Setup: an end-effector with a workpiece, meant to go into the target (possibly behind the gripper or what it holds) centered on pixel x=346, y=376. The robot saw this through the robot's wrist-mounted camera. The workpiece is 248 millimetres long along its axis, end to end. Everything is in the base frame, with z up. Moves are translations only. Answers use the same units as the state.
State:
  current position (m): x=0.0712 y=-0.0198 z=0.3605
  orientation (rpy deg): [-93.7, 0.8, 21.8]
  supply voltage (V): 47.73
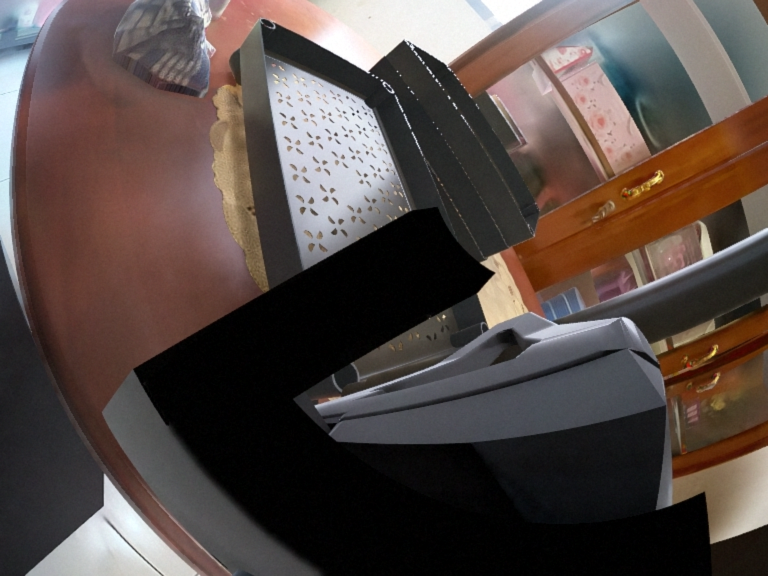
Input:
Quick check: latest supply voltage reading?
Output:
47.73 V
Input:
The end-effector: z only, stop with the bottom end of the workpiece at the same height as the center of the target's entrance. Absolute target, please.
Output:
x=0.0712 y=-0.0198 z=0.3592
